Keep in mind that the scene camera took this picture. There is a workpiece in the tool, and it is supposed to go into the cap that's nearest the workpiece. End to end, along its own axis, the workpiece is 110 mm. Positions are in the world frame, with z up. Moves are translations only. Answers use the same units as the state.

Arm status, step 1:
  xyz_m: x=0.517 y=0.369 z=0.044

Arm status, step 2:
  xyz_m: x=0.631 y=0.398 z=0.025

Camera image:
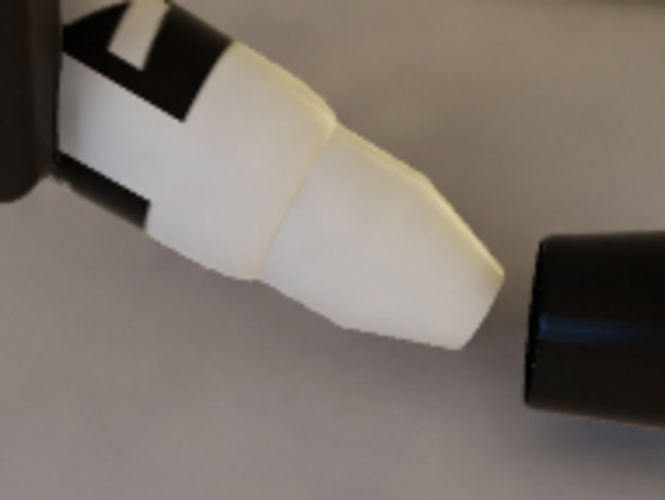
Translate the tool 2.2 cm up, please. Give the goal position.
x=0.631 y=0.398 z=0.047
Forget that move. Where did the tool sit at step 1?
x=0.517 y=0.369 z=0.044
